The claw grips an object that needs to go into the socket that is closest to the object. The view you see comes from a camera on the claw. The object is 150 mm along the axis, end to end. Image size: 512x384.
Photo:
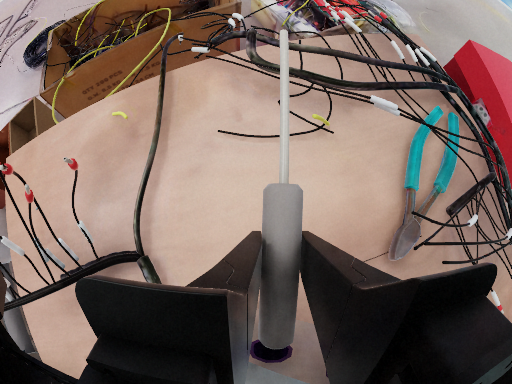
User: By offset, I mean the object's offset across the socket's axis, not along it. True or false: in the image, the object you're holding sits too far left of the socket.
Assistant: False
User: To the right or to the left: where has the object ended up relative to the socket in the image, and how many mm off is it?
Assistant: To the right, 2.2 mm
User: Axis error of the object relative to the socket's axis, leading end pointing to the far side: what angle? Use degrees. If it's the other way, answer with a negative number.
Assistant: -1
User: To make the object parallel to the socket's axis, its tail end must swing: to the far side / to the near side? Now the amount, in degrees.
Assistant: 1° to the near side
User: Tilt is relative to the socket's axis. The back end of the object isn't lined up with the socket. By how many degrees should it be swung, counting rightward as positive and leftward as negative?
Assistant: +2°
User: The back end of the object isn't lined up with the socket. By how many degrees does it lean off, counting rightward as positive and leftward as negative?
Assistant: -2°
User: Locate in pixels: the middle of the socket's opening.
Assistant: (270, 349)
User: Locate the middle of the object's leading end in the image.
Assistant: (275, 342)
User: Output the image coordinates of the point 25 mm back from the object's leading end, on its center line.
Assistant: (279, 295)
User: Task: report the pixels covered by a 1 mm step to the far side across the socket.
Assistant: 1.1
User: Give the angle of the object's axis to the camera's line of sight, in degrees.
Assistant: 56
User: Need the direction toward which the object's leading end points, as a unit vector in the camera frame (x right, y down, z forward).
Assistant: [-0.03, 1.00, -0.02]
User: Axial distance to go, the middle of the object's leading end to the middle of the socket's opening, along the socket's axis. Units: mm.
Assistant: 6.5 mm
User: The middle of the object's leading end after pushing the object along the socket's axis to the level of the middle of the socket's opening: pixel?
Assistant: (274, 352)
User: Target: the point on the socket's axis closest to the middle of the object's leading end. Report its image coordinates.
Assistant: (271, 339)
